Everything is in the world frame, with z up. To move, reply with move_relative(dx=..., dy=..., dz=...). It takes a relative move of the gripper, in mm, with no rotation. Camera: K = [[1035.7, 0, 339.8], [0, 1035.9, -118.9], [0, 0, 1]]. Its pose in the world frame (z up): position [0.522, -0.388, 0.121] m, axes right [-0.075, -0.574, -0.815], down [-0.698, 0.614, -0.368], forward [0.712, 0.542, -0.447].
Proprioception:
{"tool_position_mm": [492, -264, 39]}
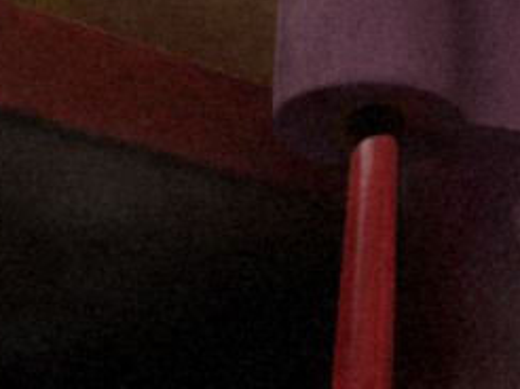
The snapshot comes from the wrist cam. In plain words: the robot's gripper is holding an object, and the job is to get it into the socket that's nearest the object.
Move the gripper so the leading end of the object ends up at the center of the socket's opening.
move_relative(dx=11, dy=7, dz=-6)
